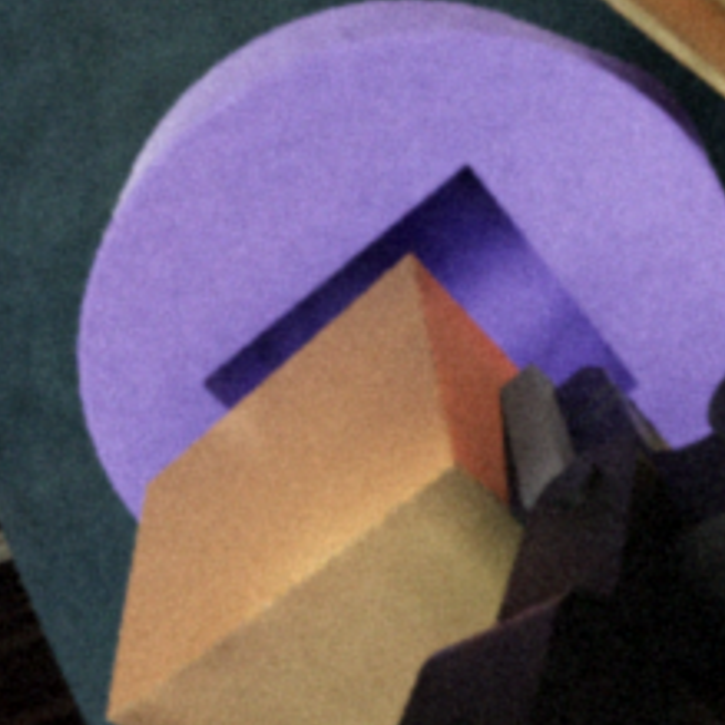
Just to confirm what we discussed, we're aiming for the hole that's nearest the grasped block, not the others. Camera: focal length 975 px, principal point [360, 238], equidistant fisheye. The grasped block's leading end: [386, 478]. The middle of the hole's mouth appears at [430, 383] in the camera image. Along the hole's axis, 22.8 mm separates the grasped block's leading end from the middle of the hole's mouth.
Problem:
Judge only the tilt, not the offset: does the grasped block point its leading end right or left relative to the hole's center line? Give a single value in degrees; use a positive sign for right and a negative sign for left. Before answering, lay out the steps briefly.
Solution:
Leading end at [386, 478]
30 mm back along its center line: [411, 609]
If it were straight, that would be at [413, 614]
The difference has a component of 0.4 px left
At about 7.97 px/mm, that's 0.4 / 7.97 = 0.1 mm
Its rear end leans asin(0.1 / 30) = 0° that way
So: 0
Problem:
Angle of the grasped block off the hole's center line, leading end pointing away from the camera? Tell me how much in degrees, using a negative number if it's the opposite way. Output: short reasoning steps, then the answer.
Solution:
If it were straight, the grasped block would be seen about 36° from end-on
It's seen about 35° from end-on
Its rear end leans 36 - 35 = 1° toward the camera, so its leading end points away from the camera
So: 1
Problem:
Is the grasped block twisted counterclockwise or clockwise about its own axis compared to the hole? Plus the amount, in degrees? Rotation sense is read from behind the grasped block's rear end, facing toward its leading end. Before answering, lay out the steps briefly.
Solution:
Across its leading end, its midline runs from [262, 575] to [523, 367]
Matched to the hole, that would run from [257, 571] to [527, 372]
So it's rolled about 2° counterclockwise
So: Counterclockwise, 2°
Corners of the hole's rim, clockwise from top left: [198, 381], [466, 163], [644, 381], [398, 559]
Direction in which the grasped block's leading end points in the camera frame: [-0.08, -0.34, 0.94]
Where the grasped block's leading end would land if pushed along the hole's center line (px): [371, 401]
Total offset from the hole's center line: 10.6 mm
